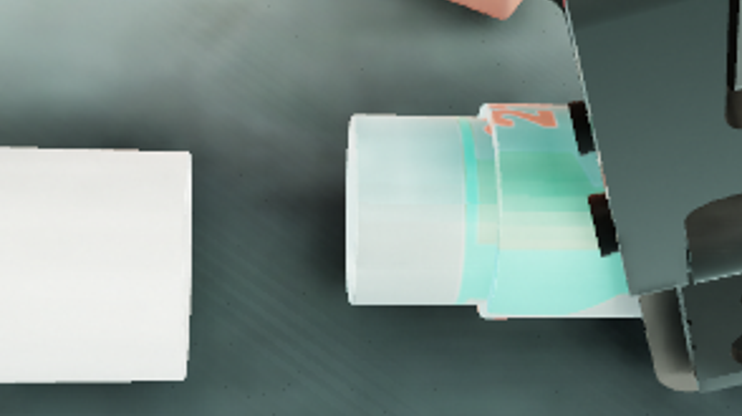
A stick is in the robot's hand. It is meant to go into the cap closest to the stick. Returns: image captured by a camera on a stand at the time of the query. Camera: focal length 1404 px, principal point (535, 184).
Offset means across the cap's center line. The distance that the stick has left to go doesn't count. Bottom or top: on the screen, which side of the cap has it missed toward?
top
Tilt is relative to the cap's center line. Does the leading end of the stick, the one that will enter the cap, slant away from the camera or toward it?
away
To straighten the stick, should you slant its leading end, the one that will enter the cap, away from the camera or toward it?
toward
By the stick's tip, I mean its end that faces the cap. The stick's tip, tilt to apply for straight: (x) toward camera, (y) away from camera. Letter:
x
